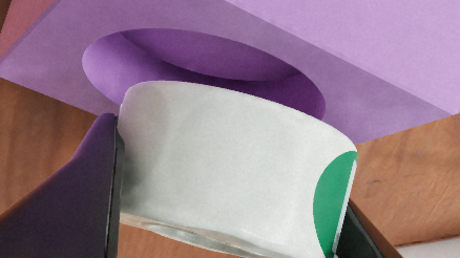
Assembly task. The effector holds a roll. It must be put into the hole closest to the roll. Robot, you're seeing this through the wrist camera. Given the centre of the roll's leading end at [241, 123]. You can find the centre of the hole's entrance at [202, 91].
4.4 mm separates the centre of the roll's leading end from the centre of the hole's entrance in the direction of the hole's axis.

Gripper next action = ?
Swing the roll's rear end 3.4° to the right and 8.9° toward the viewer, pivoting on its leading end. Move the roll 10 mm to the left and 3 mm toward the viewer. Then push it straight in.
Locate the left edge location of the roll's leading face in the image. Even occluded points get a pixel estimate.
[126, 91]
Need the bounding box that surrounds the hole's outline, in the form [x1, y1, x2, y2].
[82, 28, 325, 140]
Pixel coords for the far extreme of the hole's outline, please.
[196, 134]
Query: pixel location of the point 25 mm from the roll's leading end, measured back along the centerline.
[212, 230]
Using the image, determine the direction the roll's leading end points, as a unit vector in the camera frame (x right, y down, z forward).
[0.26, -0.95, 0.19]
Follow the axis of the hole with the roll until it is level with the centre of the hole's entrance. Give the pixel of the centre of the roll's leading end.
[244, 105]
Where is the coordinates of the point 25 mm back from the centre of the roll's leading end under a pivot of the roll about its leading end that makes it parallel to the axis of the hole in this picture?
[219, 228]
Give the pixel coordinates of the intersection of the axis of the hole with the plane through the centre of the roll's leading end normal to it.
[198, 109]
